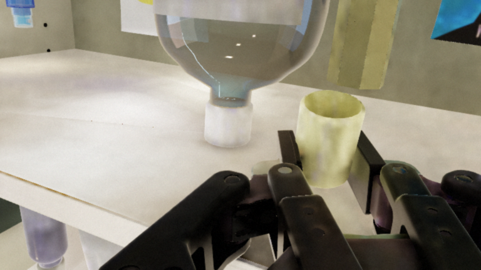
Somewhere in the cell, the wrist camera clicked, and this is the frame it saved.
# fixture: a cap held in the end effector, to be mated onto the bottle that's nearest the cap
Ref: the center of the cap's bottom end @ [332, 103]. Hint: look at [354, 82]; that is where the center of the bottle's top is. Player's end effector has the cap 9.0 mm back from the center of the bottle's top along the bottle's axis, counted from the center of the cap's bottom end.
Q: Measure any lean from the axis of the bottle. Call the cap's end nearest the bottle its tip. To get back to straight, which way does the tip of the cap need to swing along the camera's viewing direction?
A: Away from the camera

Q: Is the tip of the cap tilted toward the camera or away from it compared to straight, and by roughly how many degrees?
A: Toward the camera, 14°
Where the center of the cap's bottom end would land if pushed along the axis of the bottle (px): [336, 80]
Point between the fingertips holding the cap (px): [317, 149]
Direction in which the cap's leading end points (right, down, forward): [-0.01, -0.82, -0.57]
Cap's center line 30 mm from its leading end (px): [323, 163]
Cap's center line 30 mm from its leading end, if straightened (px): [320, 172]
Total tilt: 14°
